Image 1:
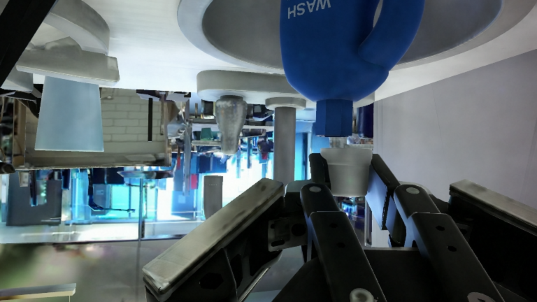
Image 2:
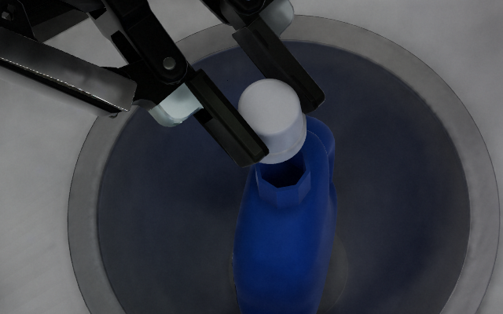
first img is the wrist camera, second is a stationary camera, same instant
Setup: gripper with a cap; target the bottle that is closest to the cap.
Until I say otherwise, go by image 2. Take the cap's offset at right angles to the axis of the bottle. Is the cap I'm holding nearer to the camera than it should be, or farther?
It's farther than it should be.
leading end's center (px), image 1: (345, 148)
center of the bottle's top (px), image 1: (333, 136)
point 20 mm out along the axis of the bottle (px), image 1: (333, 173)
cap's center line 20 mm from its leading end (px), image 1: (345, 188)
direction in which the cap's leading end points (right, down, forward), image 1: [0.03, -1.00, 0.01]
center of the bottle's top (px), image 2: (282, 165)
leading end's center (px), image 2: (270, 130)
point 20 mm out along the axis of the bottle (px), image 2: (281, 144)
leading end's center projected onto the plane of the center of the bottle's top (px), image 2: (271, 138)
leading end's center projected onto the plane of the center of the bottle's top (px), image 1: (346, 135)
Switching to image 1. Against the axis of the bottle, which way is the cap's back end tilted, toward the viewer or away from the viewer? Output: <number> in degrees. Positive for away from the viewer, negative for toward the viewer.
0
